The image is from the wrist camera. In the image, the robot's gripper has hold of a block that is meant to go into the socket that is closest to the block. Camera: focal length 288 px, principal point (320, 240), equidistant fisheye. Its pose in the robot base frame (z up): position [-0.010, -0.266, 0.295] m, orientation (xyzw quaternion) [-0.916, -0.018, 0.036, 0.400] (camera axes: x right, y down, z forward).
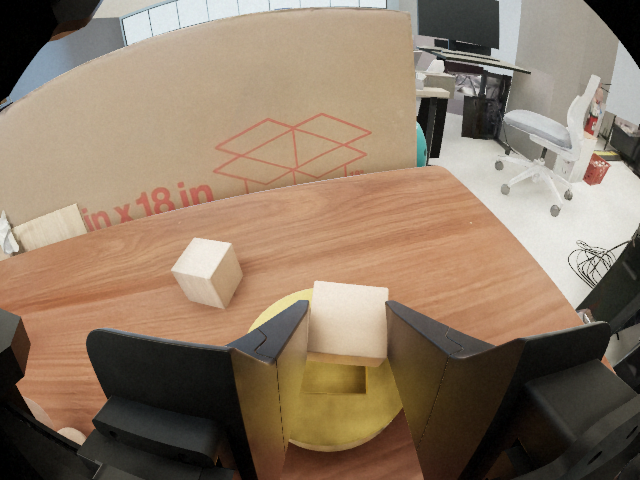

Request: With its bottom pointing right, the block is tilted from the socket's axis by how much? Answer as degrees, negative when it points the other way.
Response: -3.4
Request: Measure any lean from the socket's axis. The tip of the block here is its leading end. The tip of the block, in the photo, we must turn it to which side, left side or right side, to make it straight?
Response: right
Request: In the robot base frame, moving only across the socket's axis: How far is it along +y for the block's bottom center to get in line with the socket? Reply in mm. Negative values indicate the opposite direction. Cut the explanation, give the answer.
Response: -7.5
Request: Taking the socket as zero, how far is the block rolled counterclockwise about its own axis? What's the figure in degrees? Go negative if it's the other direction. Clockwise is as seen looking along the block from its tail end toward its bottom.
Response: -3.8
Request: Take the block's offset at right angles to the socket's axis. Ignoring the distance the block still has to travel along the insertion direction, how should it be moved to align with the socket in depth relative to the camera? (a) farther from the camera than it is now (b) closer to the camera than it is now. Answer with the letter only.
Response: b
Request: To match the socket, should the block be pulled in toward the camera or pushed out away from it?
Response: Pulled in
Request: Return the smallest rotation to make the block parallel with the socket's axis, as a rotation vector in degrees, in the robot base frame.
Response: [-11, -4, 0]
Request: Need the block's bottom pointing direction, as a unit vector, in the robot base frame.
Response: [-0.07, 0.19, -0.98]
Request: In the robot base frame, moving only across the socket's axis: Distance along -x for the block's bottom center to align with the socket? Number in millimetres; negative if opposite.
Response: 7.5
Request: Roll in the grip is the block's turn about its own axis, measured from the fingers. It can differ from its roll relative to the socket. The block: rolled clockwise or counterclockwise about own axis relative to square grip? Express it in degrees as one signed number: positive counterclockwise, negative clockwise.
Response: -5.9
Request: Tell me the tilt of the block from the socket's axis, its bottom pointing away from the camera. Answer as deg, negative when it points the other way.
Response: 10.9
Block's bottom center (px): (345, 331)
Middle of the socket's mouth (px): (326, 356)
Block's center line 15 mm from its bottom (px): (348, 318)
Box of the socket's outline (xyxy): [282, 321, 368, 394]
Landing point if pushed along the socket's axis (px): (344, 341)
